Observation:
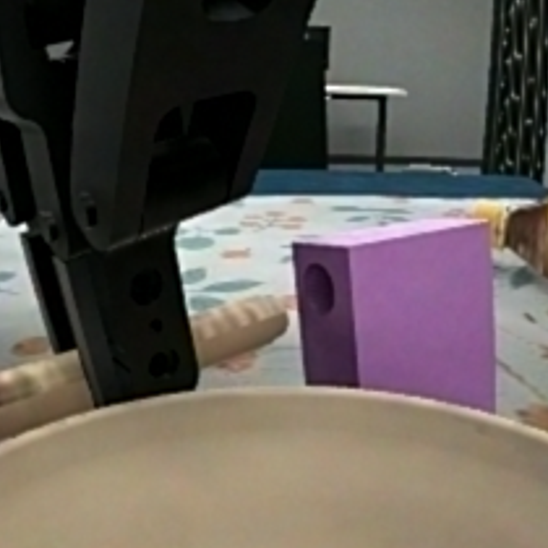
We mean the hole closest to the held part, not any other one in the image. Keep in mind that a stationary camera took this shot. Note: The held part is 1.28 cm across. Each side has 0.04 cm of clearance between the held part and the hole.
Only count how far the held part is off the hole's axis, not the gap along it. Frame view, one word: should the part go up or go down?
up
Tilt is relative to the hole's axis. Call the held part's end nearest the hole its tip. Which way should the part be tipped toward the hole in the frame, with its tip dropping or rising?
dropping
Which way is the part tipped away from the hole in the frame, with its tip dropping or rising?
rising
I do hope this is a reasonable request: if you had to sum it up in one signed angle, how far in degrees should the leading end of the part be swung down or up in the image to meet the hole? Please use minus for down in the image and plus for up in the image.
-5°
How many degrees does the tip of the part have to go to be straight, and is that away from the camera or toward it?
9°, toward the camera
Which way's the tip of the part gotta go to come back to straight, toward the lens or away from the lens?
Toward
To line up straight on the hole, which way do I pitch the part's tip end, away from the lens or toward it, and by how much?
Toward the lens, 9°
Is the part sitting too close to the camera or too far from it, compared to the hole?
Too far
